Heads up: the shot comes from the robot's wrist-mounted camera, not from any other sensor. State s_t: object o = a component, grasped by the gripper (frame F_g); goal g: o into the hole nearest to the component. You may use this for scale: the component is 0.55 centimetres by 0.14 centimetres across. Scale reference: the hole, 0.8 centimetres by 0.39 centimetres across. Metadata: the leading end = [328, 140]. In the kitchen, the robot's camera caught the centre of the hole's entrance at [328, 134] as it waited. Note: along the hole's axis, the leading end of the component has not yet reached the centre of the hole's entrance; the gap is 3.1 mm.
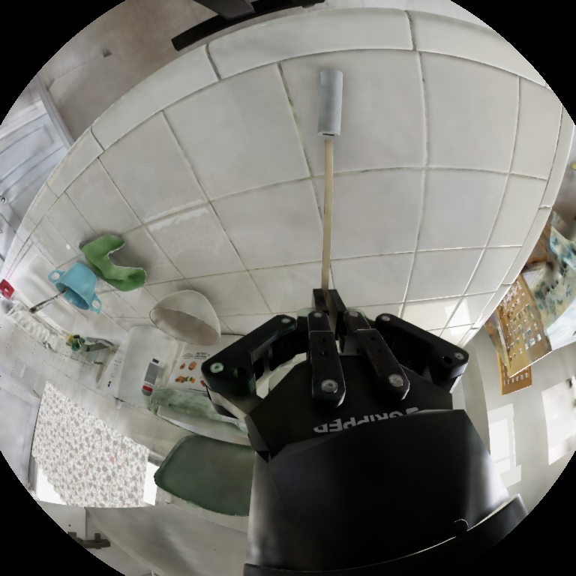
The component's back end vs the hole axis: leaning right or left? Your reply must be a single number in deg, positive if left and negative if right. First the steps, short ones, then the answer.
Leading end at [328, 140]
50 mm back along its center line: [328, 210]
If it were straight, that would be at [322, 209]
The difference has a component of 5.6 px right
At about 1.46 px/mm, that's 5.6 / 1.46 = 3.8 mm
Its back end leans asin(3.8 / 50) = 4° that way, so its leading end points left
So: -4
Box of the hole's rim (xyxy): [322, 133, 334, 136]
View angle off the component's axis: 73 degrees
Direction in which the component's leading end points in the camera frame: [0.00, -0.94, -0.35]
